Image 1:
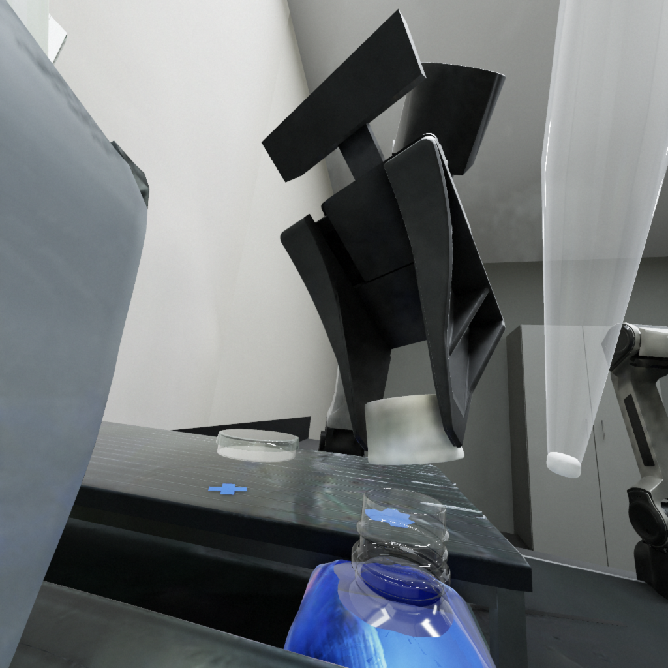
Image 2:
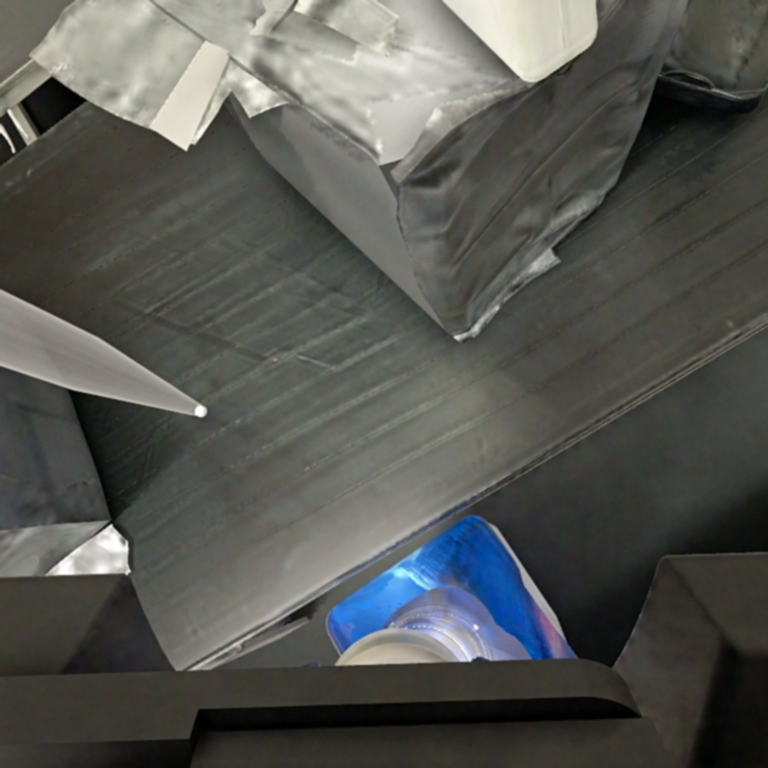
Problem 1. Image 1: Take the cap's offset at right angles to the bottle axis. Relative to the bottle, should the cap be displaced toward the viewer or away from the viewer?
Toward the viewer
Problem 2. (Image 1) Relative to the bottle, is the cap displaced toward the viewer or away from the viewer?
Away from the viewer
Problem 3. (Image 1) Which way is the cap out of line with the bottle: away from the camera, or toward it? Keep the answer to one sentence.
It is out of line away from the camera.
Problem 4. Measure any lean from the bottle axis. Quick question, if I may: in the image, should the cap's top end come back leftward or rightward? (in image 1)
It should come back 11.4° rightward.
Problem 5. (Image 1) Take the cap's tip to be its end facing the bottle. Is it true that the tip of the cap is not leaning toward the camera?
No
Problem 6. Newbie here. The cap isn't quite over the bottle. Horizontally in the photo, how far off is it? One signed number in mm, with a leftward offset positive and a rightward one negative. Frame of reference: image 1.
-4.0 mm
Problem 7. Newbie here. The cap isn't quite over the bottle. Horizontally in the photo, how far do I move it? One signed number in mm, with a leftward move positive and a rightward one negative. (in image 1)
+4.0 mm
